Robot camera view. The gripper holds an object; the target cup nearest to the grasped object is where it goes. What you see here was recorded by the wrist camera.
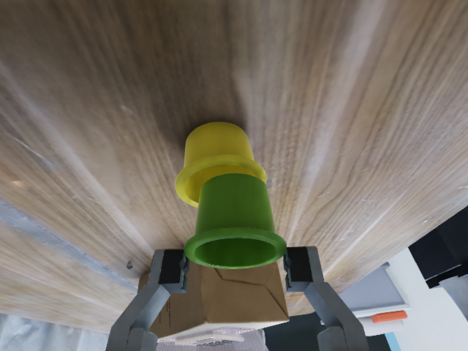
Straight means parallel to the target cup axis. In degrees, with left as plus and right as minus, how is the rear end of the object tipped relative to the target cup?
+5°
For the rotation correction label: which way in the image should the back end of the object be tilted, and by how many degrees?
Right, 5°
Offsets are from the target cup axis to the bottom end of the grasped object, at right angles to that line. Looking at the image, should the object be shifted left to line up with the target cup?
Yes
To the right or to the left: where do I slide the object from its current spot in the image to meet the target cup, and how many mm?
To the left, 7.0 mm
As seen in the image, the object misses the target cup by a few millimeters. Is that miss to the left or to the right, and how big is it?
To the right, 7.0 mm
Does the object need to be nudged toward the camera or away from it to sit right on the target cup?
Away from it
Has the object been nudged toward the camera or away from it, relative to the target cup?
Toward it
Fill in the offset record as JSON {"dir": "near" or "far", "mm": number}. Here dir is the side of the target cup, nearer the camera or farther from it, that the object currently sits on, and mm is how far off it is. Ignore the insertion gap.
{"dir": "near", "mm": 2.7}
